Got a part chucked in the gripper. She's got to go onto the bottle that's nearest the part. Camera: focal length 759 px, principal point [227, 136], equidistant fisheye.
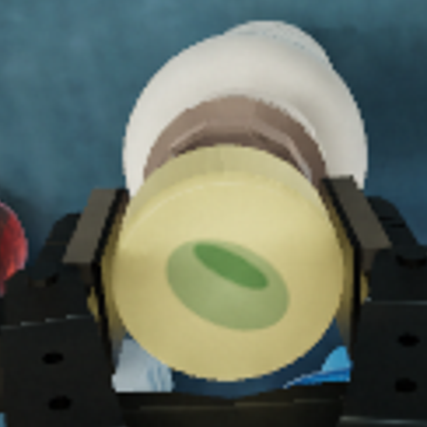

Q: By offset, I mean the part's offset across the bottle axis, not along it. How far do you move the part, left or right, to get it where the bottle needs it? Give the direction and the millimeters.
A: 1.3 mm left

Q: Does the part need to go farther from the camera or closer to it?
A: Closer to the camera, by 4.0 mm.

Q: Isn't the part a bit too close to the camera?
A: No

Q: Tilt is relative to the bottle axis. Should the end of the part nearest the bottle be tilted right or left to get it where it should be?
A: right

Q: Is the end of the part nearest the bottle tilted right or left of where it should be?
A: left

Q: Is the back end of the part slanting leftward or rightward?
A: It slants rightward.

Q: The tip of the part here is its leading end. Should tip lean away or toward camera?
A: away

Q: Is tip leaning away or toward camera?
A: toward
